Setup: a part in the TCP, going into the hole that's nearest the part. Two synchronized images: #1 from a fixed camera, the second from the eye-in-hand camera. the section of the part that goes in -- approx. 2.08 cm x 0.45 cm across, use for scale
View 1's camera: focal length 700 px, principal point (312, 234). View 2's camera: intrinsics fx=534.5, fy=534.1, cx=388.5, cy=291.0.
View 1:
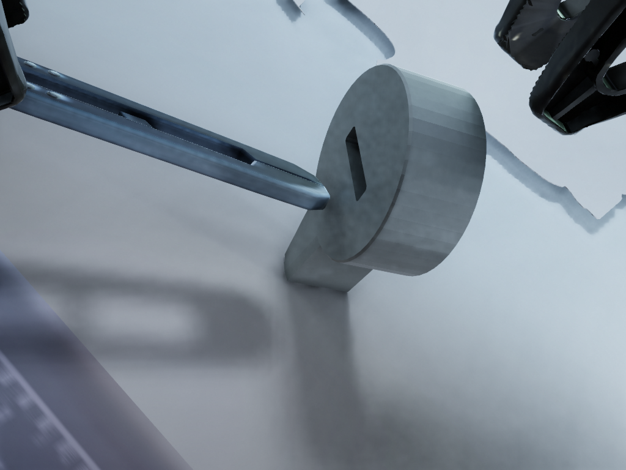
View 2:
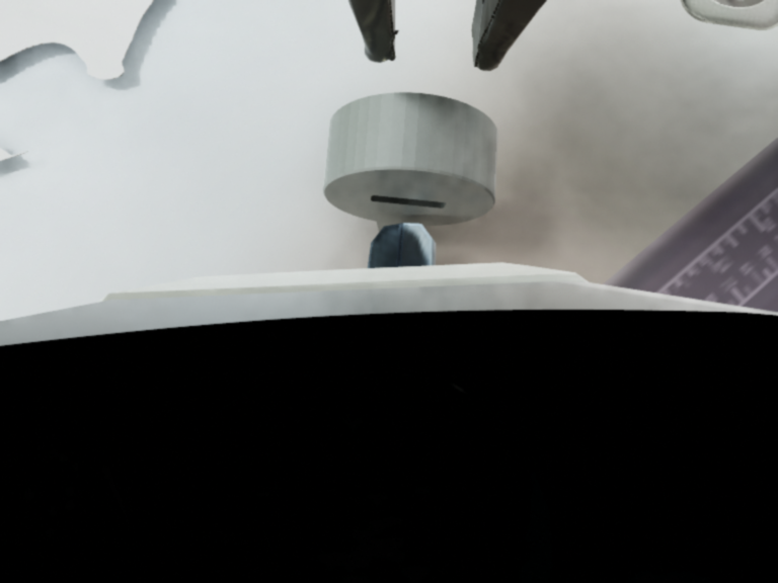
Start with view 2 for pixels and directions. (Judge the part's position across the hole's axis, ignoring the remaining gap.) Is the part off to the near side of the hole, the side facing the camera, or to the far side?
far
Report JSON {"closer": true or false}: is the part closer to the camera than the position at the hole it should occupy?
{"closer": false}
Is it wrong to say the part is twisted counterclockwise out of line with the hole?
No
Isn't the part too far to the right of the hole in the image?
No
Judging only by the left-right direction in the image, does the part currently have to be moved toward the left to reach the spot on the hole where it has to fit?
No
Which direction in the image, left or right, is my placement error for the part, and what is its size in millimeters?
Left, 0.7 mm
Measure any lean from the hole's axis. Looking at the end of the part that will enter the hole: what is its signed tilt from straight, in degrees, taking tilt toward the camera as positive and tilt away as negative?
-8°
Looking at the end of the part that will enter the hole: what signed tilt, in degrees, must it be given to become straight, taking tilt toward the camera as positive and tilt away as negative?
8°
